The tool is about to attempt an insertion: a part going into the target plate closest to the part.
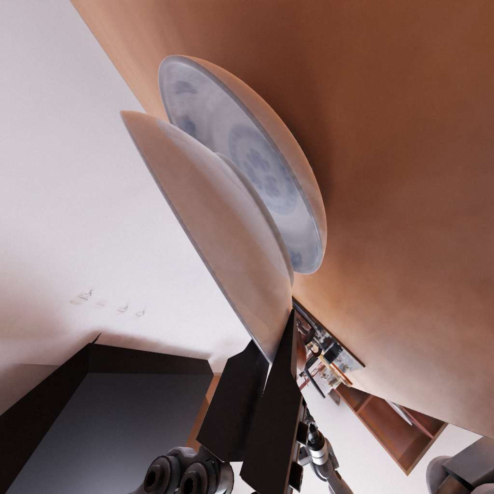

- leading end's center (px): [248, 226]
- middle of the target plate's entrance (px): [235, 197]
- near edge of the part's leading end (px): [273, 218]
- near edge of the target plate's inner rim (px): [269, 145]
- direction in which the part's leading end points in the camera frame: [0.85, -0.51, 0.16]
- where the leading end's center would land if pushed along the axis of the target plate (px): [258, 217]
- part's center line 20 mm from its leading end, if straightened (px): [231, 241]
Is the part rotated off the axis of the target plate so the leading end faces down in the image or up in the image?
down
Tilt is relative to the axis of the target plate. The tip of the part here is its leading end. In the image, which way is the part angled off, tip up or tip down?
Tip down
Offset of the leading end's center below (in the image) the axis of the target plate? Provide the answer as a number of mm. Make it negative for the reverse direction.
28.5
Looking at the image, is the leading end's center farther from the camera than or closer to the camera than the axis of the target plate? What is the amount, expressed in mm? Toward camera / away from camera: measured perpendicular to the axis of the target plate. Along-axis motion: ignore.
Unclear from this view: somewhere between 31.0 mm closer and 15.0 mm closer. A closer look or another angle would help.
